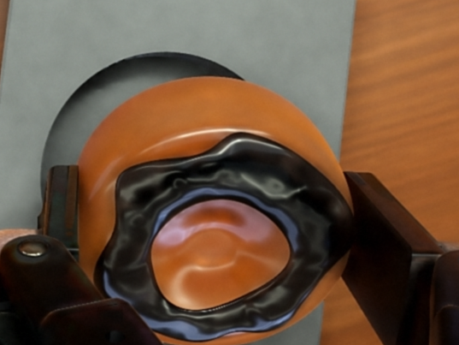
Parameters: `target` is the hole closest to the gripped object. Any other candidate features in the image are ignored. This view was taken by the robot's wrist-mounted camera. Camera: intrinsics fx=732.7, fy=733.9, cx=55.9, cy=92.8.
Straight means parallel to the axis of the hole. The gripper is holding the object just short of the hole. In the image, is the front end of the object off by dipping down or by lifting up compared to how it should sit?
up
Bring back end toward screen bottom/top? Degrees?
Toward screen top, 28°
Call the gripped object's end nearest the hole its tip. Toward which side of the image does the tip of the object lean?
Right
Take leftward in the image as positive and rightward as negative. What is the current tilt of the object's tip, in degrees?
-6°
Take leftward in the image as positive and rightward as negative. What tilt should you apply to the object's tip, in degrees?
6°
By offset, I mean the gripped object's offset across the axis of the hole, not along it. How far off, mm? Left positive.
-4.1 mm
